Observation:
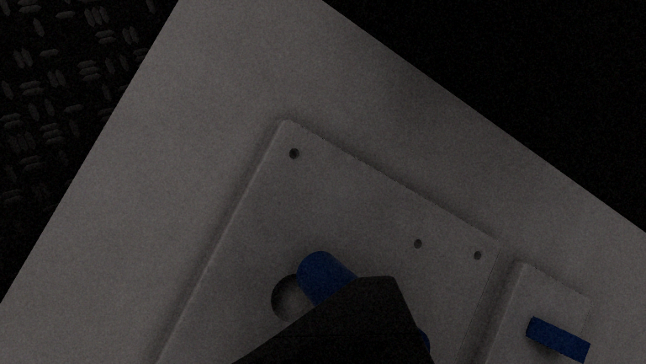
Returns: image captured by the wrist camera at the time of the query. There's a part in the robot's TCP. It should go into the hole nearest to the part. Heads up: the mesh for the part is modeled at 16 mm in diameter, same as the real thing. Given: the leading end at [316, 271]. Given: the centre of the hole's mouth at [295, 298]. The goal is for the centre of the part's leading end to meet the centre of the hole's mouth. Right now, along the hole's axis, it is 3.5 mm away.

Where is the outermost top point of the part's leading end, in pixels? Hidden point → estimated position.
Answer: [318, 250]
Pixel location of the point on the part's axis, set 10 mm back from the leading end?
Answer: [329, 284]
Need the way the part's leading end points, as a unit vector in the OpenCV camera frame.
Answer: [-0.43, -0.20, 0.88]
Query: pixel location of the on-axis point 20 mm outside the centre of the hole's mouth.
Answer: [312, 319]
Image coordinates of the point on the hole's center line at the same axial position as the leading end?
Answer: [297, 301]
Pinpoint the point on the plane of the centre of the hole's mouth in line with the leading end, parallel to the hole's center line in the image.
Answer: [313, 269]
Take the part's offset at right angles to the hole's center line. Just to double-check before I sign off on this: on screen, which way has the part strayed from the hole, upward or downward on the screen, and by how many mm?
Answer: Upward, 9.6 mm
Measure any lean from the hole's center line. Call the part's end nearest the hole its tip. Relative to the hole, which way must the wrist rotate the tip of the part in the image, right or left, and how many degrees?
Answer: Right, 6.8 degrees
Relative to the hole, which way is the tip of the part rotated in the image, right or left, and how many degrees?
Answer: Left, 6.8 degrees
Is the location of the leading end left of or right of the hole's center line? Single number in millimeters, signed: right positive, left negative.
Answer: 6.8
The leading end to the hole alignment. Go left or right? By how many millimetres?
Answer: 6.8 mm left
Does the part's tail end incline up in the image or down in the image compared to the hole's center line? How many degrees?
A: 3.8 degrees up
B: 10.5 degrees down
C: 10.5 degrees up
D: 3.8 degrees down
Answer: B
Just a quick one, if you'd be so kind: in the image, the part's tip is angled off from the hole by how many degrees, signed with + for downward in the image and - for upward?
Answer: -10.5°
